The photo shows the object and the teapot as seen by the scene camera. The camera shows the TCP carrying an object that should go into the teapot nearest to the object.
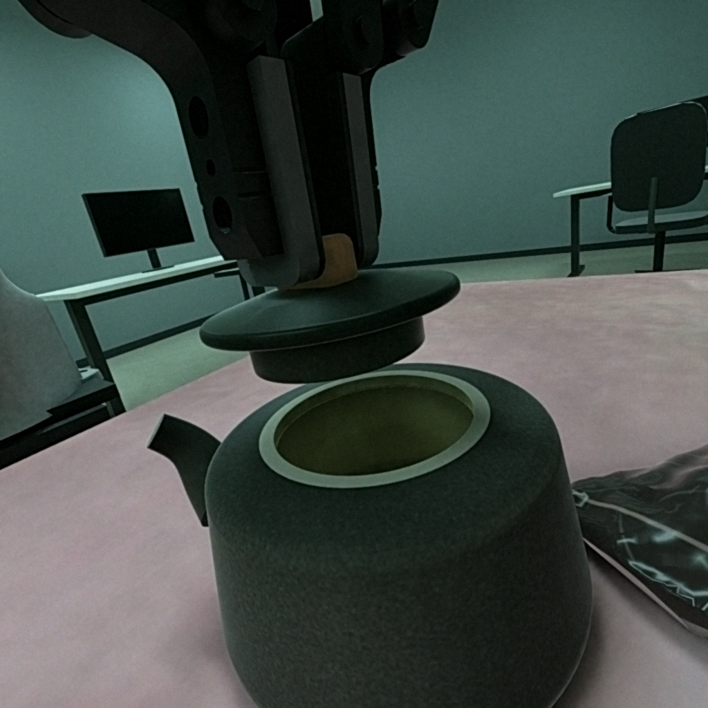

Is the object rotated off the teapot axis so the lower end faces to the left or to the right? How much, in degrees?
Right, 1 deg
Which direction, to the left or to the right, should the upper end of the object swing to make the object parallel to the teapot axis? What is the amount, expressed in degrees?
Right, 1 deg
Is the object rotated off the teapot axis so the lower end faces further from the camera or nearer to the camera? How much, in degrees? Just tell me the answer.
Nearer, 1 deg
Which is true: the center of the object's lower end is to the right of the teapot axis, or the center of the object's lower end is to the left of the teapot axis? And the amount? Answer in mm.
Left, 5 mm
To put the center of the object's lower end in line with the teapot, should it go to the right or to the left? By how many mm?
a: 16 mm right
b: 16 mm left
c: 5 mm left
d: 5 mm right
d
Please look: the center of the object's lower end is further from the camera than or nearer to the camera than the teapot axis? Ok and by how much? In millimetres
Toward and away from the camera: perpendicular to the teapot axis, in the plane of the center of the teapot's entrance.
Further, 2 mm
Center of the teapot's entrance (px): (371, 413)
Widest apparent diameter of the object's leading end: 174 px
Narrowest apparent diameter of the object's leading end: 50 px
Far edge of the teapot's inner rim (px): (362, 377)
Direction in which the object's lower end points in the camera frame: [0.18, 0.94, 0.30]
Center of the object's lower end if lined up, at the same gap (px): (359, 347)
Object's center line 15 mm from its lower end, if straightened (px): (327, 289)
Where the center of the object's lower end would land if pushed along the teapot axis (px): (352, 414)
